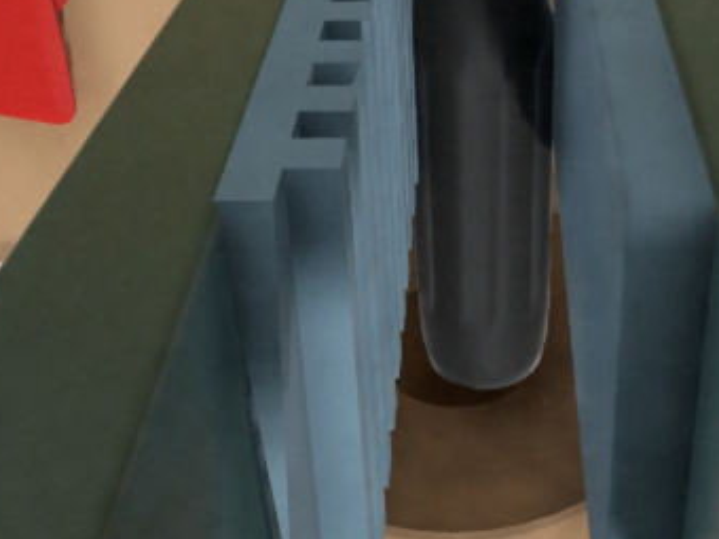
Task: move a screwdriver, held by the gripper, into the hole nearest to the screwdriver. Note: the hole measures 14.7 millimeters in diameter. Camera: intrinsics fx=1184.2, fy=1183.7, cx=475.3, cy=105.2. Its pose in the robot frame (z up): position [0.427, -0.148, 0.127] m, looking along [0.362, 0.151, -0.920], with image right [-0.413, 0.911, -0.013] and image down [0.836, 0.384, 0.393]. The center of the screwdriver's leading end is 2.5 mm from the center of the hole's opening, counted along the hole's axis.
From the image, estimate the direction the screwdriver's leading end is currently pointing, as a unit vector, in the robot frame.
[0.89, 0.42, -0.14]
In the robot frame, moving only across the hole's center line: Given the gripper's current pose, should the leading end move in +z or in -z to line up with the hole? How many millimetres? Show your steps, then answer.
Move right ≈ -2.2 mm, along [-0.43, 0.90, -0.03]
Move away from the camera ≈ 4.5 mm, along [-0.17, -0.12, -0.98]
z: -2.2 × -0.03 + 4.5 × -0.98 = -4.3 mm
So: -z, 4.3 mm
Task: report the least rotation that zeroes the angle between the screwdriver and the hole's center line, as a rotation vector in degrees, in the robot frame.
[-2, 3, 0]
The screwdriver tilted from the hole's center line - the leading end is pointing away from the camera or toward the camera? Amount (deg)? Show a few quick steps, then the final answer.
Leading end at x=485, y=357
30 mm back along its center line: x=478, y=35
If it were straight, that would be at x=478, y=49
The difference has a component of 15.3 px away from the camera
At about 7.78 px/mm, that's 15.3 / 7.78 = 2.0 mm
Its back end leans asin(2.0 / 30) = 4° that way, so its leading end points toward the camera
So: toward, 4°
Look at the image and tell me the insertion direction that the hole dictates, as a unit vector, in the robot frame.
[0.88, 0.42, -0.21]
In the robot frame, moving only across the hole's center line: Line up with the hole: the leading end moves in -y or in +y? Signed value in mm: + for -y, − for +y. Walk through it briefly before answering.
Move right ≈ -2.2 mm, along [-0.43, 0.90, -0.03]
Move away from the camera ≈ 4.5 mm, along [-0.17, -0.12, -0.98]
y: -2.2 × 0.9 + 4.5 × -0.12 = -2.5 mm
So: 2.5
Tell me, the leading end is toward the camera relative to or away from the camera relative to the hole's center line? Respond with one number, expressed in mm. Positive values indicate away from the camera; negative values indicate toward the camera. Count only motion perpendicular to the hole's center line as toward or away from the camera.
-4.5
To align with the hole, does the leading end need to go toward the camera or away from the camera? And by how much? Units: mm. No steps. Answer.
away, 4.5 mm
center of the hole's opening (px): x=458, y=340
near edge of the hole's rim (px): x=459, y=407
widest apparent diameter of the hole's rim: 171 px
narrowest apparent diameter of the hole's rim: 126 px
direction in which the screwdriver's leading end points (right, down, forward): [0.02, 0.85, 0.52]
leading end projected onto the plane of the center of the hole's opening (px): x=485, y=378
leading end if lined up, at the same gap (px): x=457, y=319
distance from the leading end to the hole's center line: 5.0 mm
